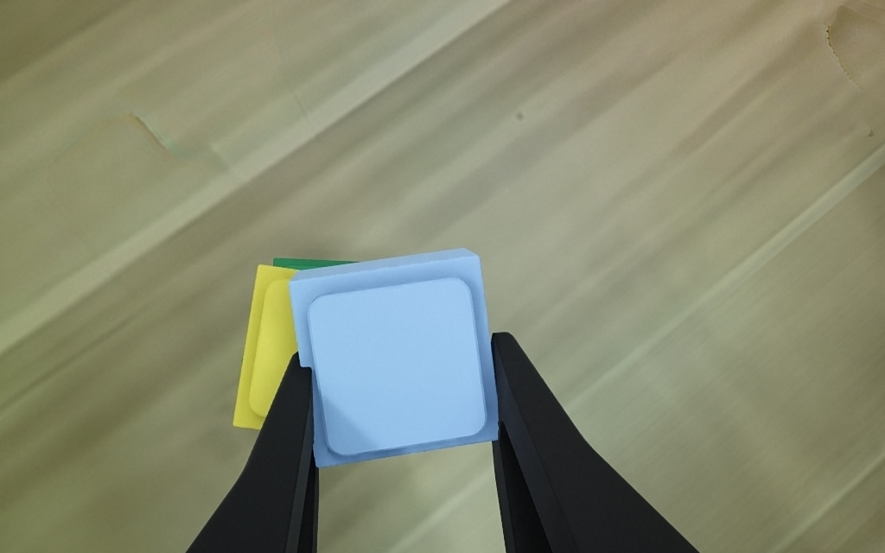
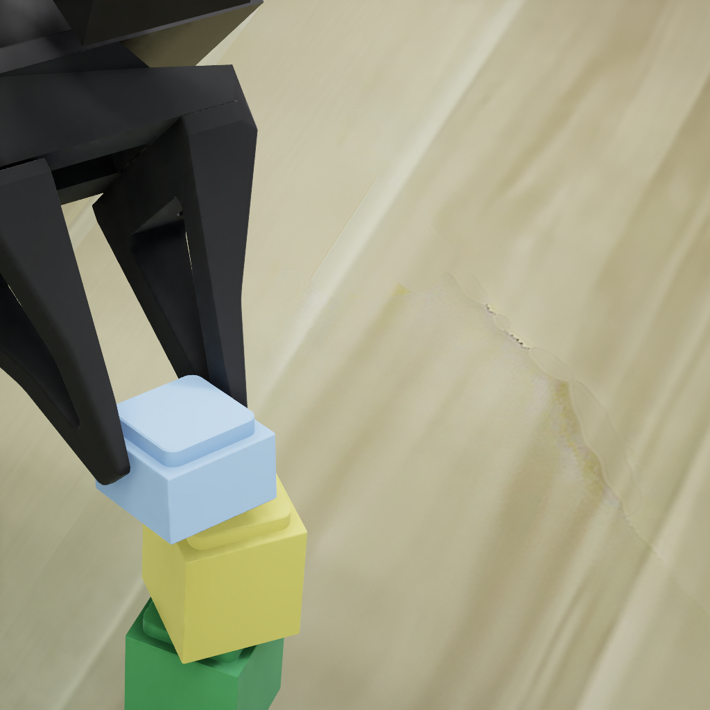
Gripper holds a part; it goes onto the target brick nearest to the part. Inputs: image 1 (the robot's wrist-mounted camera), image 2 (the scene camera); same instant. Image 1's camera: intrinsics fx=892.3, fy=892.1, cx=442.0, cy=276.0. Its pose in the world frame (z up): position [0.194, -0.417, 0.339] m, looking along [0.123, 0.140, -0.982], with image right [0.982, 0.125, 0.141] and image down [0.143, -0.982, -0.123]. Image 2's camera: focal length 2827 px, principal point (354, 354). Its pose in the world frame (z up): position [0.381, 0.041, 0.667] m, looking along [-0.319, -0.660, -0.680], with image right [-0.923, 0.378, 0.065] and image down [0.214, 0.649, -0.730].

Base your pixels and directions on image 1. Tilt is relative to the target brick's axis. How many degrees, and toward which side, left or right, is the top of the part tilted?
2 degrees, left

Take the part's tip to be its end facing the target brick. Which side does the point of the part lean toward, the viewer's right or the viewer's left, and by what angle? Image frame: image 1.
The viewer's right, 2°

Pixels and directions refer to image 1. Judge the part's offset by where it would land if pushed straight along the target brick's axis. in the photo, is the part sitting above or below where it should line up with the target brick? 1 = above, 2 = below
1

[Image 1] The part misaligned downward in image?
No

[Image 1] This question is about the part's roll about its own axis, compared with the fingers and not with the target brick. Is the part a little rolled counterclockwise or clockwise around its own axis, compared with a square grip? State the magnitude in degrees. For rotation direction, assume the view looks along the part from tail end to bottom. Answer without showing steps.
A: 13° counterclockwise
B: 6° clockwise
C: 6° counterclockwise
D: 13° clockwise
C

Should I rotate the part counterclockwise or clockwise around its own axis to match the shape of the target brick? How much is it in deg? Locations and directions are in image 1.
16° clockwise

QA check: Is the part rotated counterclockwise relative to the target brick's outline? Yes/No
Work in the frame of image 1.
Yes

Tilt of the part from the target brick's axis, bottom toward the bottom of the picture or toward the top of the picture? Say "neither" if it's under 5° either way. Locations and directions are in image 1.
up

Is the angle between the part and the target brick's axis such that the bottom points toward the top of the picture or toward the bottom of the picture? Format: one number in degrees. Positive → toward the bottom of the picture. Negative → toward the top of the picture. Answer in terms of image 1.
-13
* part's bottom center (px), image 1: (392, 342)
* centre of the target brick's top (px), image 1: (327, 353)
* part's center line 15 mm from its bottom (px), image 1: (396, 357)
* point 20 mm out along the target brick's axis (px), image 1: (328, 349)
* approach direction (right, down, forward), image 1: [-0.14, 0.12, 0.98]
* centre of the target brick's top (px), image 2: (225, 489)
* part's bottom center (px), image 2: (186, 494)
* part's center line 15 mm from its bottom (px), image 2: (183, 442)
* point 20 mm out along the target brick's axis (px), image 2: (228, 431)
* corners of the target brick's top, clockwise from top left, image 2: (156, 465), (257, 441), (295, 514), (193, 539)
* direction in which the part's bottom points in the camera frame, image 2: [0.01, 0.86, 0.51]
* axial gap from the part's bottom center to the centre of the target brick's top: 5.4 mm
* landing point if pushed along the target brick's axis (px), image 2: (185, 510)
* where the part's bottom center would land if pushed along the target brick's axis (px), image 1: (390, 344)
